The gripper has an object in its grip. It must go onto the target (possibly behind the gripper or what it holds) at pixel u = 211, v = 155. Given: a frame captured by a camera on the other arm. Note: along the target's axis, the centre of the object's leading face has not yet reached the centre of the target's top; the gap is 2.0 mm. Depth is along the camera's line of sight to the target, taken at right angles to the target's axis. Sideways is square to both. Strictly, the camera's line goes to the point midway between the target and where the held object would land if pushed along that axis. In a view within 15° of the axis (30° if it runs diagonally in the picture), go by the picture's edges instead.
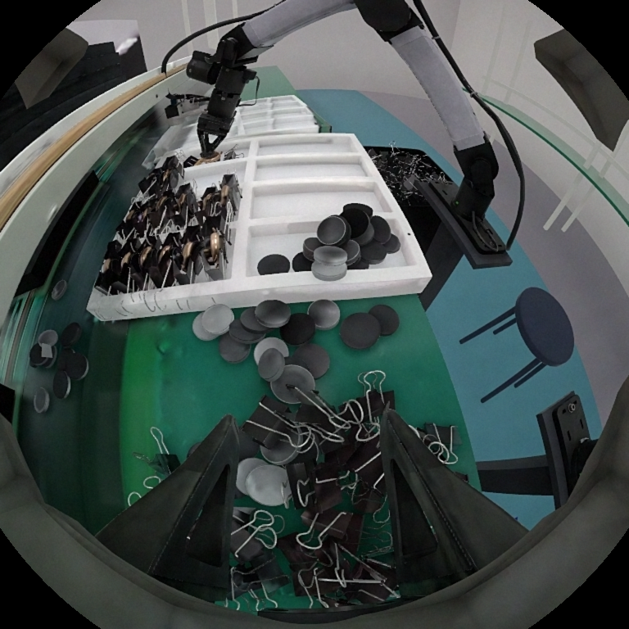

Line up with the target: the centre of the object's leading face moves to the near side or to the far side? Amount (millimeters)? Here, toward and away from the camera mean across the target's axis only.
Can't tell exactly from this view: somewhere between 13.0 mm to the near side and 12.0 mm to the far side. A closer look or another angle would help.

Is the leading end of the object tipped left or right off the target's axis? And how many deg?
0.0°

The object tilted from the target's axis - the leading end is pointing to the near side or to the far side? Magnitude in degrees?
near side, 0.3°
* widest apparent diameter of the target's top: 18 px
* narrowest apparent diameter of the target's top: 6 px
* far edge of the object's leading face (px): (207, 152)
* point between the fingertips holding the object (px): (207, 153)
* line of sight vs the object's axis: 68.1°
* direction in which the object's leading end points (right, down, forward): [-0.02, 0.50, 0.87]
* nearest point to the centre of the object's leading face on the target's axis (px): (211, 155)
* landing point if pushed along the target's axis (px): (208, 155)
